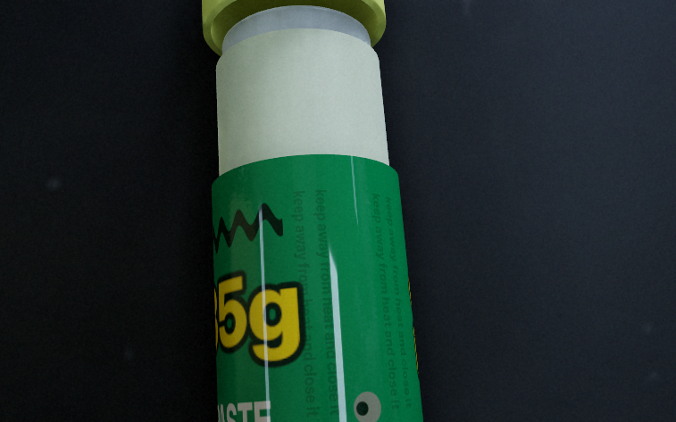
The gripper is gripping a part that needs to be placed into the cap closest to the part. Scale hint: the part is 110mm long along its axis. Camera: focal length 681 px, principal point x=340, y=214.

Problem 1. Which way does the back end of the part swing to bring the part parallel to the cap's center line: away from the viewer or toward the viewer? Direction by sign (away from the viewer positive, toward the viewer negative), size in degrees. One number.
+1
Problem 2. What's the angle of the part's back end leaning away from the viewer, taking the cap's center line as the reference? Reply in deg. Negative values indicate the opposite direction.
-1
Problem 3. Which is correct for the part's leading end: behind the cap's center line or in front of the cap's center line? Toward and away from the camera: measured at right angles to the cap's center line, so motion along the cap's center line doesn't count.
behind
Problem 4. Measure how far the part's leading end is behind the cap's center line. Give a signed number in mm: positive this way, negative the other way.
+2.0
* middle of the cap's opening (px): x=295, y=33
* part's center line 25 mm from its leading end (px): x=305, y=185
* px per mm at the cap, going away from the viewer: 3.0
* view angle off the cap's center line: 62 deg
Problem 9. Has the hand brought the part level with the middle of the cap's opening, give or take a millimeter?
yes
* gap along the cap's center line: 0.9 mm
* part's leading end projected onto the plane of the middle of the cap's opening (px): x=296, y=39
